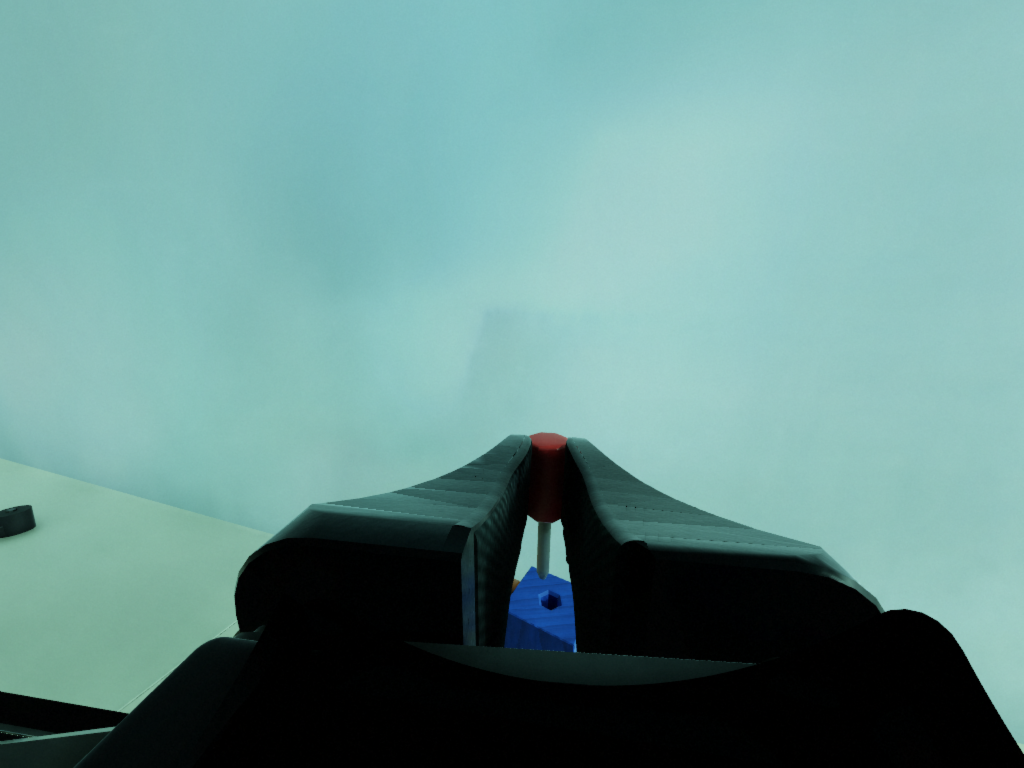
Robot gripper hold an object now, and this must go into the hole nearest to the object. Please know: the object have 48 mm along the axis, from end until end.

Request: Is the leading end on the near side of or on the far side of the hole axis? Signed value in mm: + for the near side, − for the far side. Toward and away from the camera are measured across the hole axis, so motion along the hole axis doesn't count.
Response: -2
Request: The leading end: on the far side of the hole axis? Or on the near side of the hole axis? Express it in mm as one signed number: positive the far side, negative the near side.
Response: 2
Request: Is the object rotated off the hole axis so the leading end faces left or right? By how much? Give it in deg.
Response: 0°
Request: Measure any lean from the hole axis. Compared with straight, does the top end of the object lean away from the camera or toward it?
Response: toward
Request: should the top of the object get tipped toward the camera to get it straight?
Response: no
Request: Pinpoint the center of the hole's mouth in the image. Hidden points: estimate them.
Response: x=550, y=599
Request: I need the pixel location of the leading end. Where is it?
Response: x=542, y=577
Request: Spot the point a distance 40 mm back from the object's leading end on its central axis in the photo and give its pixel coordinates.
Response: x=546, y=464
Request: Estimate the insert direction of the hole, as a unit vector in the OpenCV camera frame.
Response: [-0.03, 0.99, 0.16]
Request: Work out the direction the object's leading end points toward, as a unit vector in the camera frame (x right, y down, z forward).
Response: [-0.01, 0.98, 0.20]
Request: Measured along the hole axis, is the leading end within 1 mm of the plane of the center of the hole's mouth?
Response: no
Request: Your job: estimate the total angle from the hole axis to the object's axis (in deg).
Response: 3°
